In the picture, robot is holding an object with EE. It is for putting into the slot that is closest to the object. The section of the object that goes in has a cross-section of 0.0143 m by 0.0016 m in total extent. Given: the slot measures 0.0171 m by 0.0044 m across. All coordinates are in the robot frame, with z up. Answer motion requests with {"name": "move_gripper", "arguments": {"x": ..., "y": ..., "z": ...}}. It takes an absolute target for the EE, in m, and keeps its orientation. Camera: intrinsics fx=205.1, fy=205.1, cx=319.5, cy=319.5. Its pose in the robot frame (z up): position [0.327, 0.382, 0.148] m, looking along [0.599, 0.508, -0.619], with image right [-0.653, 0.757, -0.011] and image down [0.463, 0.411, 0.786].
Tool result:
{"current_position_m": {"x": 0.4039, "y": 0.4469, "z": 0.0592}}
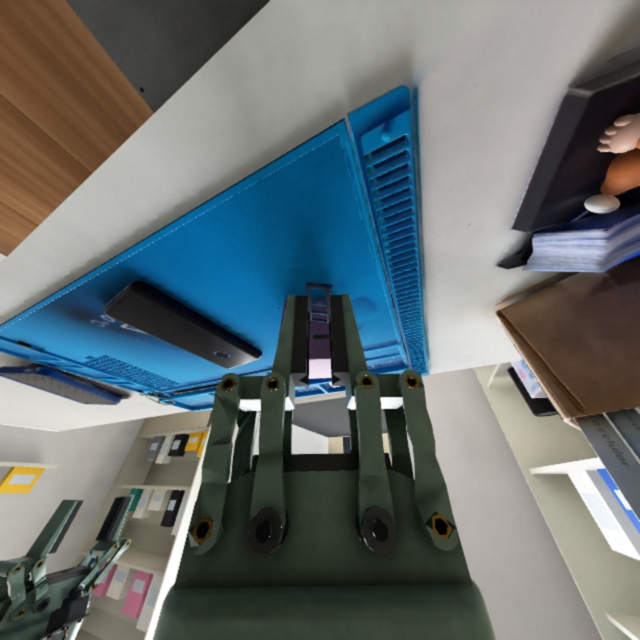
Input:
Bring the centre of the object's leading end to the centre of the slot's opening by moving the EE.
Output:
{"name": "move_gripper", "arguments": {"x": 0.4258, "y": 0.4686, "z": 0.0523}}
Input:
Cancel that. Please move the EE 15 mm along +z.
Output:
{"name": "move_gripper", "arguments": {"x": 0.4039, "y": 0.4469, "z": 0.0742}}
